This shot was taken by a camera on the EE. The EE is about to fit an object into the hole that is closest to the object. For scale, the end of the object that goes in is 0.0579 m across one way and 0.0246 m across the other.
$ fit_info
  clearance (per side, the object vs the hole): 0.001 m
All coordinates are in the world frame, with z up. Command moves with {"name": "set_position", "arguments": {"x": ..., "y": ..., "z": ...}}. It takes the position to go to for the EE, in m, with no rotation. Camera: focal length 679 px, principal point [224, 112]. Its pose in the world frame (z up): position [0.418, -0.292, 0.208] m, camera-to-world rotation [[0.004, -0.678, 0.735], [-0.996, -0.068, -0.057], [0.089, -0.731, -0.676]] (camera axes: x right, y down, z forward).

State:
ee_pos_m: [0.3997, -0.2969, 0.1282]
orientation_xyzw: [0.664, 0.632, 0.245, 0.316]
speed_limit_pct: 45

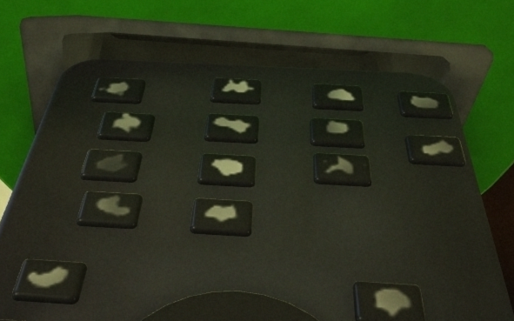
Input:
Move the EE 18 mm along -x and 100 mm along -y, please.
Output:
{"name": "set_position", "arguments": {"x": 0.3817, "y": -0.3969, "z": 0.1282}}

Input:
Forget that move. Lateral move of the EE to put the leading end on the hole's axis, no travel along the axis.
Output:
{"name": "set_position", "arguments": {"x": 0.3997, "y": -0.2967, "z": 0.1279}}

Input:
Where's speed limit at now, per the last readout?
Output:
45%
